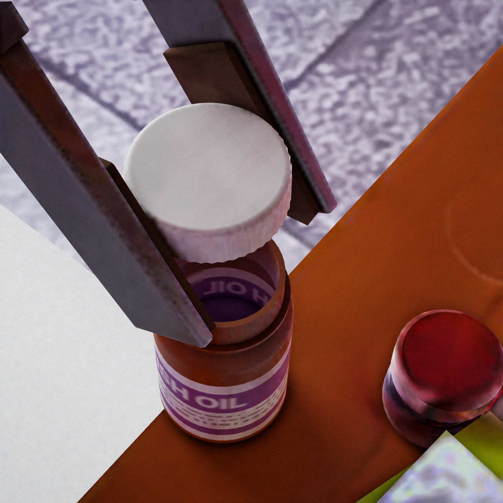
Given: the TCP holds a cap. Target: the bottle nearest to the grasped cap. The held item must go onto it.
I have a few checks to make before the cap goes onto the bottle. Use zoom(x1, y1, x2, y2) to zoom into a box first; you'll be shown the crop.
zoom(90, 90, 370, 370)
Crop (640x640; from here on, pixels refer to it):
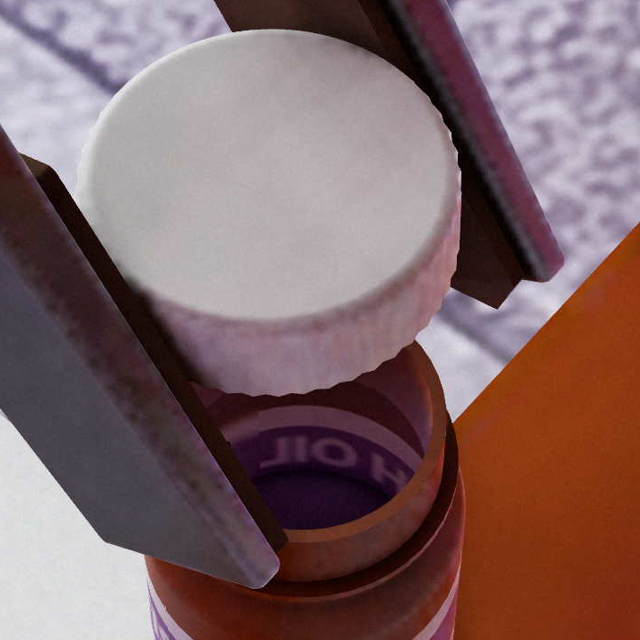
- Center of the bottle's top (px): [302, 414]
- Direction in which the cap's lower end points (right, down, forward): [0.00, 0.54, 0.84]
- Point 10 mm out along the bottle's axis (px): [302, 366]
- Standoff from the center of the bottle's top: 30.5 mm
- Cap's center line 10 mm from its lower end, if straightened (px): [270, 180]

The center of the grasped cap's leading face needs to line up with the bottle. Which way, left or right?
Right

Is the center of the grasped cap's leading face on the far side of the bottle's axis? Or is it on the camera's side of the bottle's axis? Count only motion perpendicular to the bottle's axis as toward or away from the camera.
Far side

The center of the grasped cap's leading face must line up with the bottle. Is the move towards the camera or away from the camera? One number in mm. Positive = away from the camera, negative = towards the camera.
-2.4

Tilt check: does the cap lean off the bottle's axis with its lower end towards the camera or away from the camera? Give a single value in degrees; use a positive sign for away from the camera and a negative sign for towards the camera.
-2.0

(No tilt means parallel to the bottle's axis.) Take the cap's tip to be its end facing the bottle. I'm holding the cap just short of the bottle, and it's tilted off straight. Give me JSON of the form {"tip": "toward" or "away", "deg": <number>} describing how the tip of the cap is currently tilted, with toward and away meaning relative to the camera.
{"tip": "toward", "deg": 2.0}

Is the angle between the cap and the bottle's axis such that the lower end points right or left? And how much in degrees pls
Right, 1.2 deg

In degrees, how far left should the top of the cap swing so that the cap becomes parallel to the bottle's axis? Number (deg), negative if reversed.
-1.2
